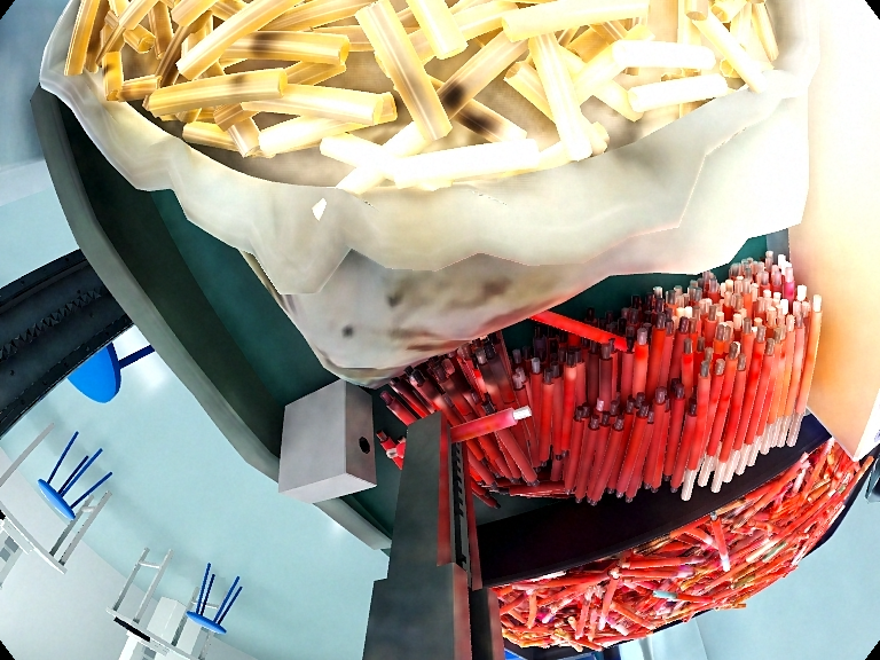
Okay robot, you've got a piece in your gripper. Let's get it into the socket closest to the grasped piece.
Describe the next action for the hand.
Swing the piece's back end 3° toward the top of the picture and 5° further from the camera, pivoting on its leading end. Shift the piece 6.0 mm toward the top of the picture and 4.9 mm further from the camera. Then slide it straight in.
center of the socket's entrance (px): (364, 445)
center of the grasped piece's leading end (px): (388, 454)
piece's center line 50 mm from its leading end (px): (524, 412)
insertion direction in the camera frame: [-0.87, 0.42, 0.27]
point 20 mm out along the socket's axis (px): (409, 428)
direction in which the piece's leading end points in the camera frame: [-0.85, 0.38, 0.37]
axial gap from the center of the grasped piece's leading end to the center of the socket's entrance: 11.3 mm
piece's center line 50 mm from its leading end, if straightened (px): (523, 401)
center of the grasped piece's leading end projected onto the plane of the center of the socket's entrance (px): (363, 462)
